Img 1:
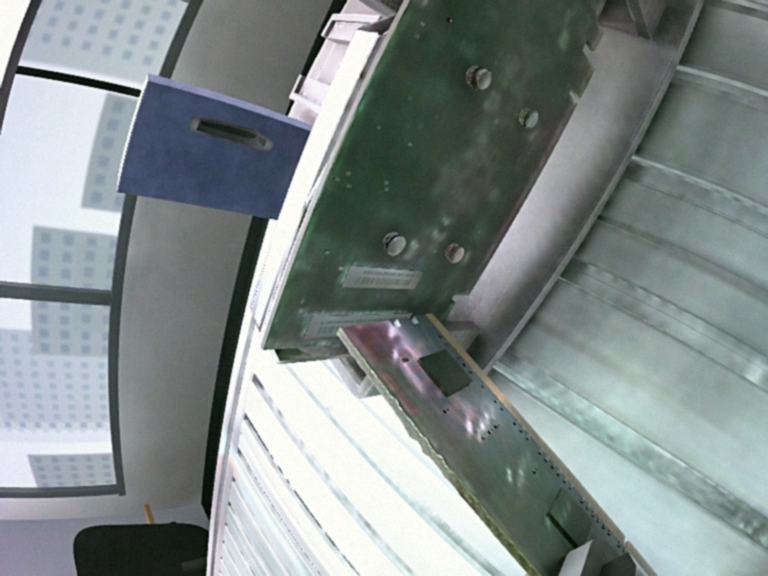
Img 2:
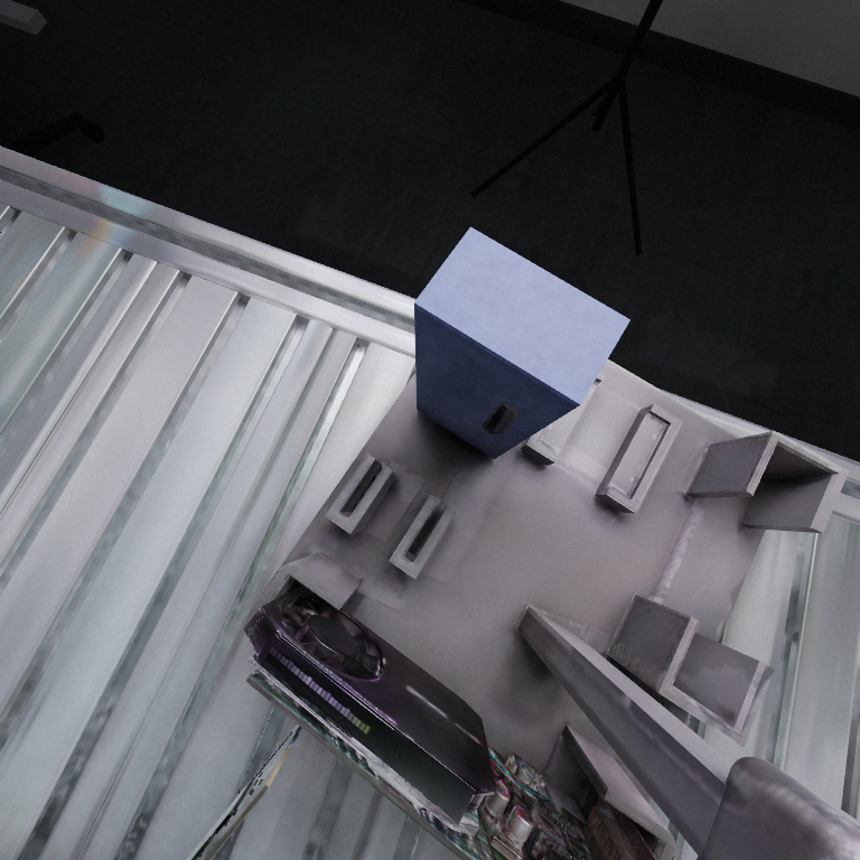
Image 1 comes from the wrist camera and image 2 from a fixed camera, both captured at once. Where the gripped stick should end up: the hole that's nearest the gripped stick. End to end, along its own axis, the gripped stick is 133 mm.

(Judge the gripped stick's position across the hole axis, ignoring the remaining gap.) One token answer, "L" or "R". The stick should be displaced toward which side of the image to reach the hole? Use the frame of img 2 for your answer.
R
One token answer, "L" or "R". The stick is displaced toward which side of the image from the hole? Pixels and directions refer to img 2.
L
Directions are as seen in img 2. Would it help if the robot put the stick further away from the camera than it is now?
No
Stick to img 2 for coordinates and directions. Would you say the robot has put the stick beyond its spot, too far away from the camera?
Yes
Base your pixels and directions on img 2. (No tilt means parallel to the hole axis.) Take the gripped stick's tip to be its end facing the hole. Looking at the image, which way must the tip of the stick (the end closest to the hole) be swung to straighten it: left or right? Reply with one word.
left
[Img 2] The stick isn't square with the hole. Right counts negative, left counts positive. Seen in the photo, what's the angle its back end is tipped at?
7°
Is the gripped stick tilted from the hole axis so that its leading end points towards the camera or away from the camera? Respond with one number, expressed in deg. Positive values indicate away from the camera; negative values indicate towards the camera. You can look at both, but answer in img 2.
-9
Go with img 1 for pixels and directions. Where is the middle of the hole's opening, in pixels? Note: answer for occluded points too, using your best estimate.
x=233, y=133
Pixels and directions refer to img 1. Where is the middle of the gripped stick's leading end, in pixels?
x=391, y=321
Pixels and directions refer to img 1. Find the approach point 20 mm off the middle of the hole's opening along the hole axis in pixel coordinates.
x=243, y=145
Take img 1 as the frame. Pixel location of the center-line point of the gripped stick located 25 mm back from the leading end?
x=470, y=416
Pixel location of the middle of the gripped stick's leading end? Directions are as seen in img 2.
x=291, y=744
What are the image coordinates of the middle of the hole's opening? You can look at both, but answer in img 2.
x=499, y=421
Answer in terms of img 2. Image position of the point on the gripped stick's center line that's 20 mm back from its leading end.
x=251, y=792
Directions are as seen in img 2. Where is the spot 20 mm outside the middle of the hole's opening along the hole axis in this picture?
x=472, y=464
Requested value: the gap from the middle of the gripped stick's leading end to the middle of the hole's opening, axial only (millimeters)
130.1
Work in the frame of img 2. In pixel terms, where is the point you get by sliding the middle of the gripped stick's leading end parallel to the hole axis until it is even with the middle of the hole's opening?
x=496, y=421
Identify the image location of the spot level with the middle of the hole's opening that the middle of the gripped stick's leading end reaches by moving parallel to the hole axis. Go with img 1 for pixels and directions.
x=236, y=135
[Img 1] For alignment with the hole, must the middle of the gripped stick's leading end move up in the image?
yes
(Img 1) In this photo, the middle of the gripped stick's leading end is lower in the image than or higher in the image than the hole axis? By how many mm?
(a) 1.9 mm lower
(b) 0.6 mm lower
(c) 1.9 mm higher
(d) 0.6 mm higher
a
